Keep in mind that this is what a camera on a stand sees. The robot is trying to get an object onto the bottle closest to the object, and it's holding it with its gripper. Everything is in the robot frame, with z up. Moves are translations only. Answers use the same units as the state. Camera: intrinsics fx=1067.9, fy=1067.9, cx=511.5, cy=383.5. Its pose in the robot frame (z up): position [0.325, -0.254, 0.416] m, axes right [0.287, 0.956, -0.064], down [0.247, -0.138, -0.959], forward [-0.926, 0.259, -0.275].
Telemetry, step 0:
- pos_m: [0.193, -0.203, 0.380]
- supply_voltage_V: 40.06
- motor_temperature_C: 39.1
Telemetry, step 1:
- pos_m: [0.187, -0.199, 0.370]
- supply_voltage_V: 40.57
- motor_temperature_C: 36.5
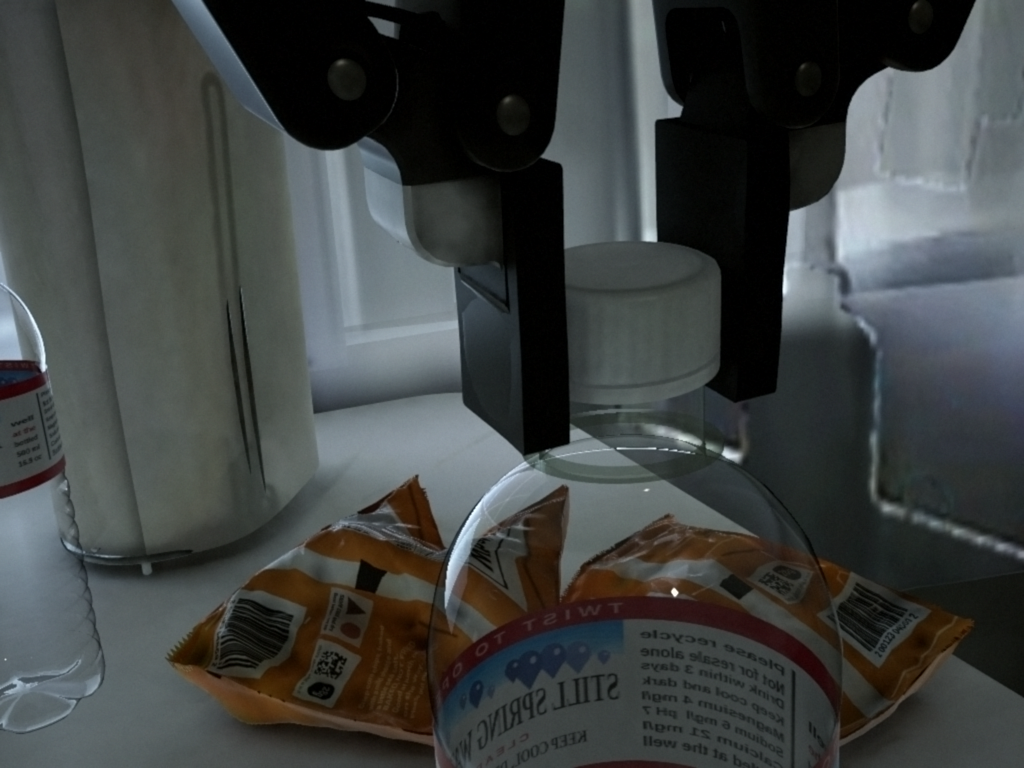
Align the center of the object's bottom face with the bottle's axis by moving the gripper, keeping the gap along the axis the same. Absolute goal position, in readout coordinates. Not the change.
[0.187, -0.199, 0.370]
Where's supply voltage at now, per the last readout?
40.57 V
